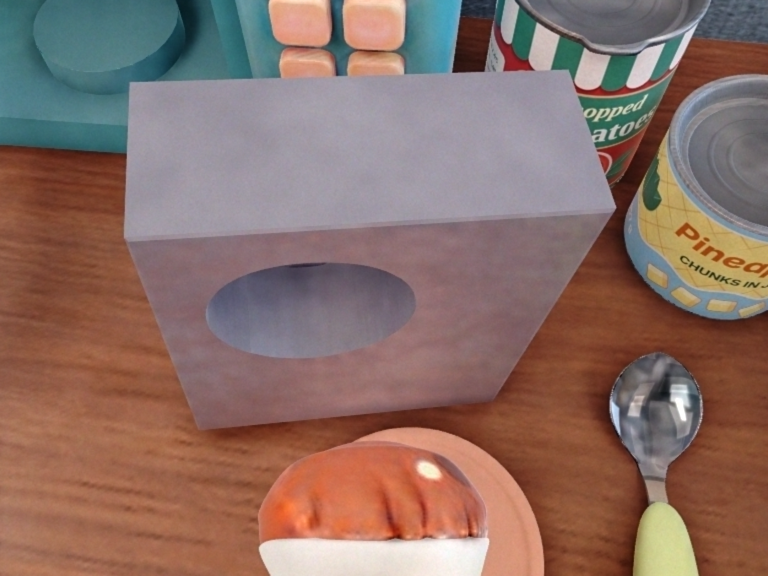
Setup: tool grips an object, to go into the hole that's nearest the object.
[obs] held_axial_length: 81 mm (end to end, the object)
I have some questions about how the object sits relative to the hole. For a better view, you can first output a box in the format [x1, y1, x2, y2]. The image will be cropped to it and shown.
[220, 136, 660, 576]
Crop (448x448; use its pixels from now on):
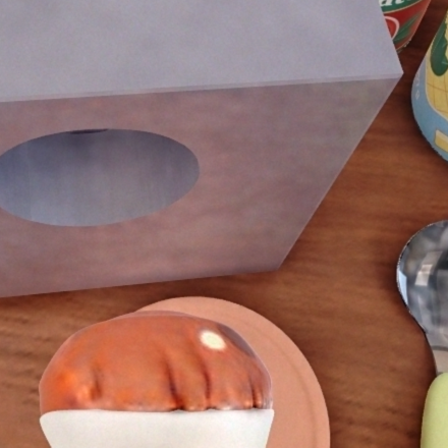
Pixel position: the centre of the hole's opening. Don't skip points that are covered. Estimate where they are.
(94, 181)
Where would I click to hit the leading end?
(152, 316)
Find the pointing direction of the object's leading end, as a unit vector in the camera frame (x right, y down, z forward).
[-0.06, -0.89, 0.45]
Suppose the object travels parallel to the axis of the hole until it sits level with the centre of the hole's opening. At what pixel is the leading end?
(135, 186)
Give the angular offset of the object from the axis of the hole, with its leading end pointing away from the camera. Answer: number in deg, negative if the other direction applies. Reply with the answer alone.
-2
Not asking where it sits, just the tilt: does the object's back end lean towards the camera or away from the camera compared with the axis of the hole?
Away
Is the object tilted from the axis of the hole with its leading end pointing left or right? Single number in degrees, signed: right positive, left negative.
5
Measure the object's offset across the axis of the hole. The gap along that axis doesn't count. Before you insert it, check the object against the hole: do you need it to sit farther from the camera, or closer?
Closer
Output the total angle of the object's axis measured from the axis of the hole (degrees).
5
